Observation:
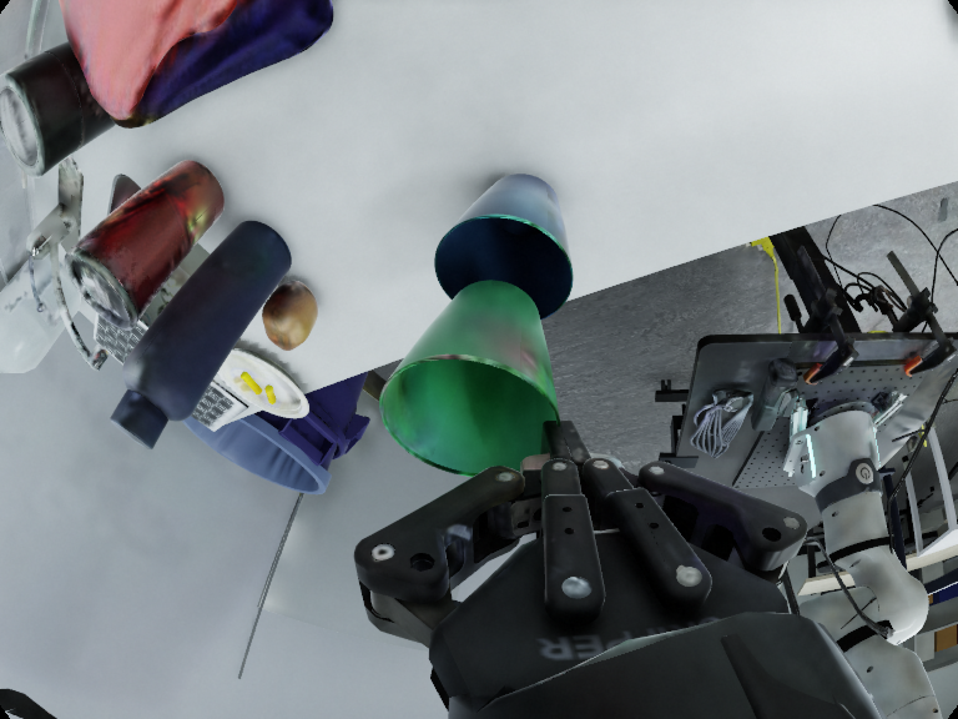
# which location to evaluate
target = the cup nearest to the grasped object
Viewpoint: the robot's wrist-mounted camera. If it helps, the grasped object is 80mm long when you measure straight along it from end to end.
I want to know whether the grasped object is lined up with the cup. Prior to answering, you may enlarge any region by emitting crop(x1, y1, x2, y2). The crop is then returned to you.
crop(320, 160, 670, 510)
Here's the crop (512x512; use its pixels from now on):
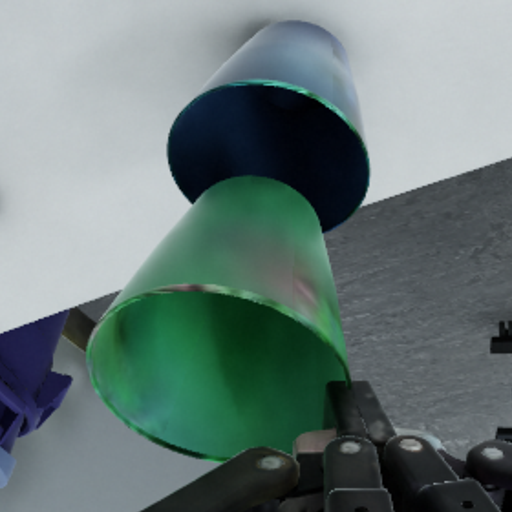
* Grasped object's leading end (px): [254, 233]
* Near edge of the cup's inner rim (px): [288, 88]
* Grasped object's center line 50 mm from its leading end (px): [234, 321]
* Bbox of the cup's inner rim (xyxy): [170, 84, 367, 238]
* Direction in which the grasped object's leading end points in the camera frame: [0.16, -0.65, 0.74]
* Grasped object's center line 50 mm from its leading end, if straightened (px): [226, 338]
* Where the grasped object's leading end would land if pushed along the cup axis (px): [261, 207]
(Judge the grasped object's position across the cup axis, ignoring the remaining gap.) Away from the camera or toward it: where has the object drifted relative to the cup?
Away from it
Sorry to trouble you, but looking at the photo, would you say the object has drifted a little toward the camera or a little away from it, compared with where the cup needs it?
away
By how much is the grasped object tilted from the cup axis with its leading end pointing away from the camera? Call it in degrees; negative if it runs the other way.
+11
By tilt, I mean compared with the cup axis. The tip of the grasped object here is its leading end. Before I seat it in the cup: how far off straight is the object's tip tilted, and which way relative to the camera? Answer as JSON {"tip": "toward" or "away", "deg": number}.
{"tip": "away", "deg": 11}
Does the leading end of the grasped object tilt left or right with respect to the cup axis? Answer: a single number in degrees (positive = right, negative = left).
-1
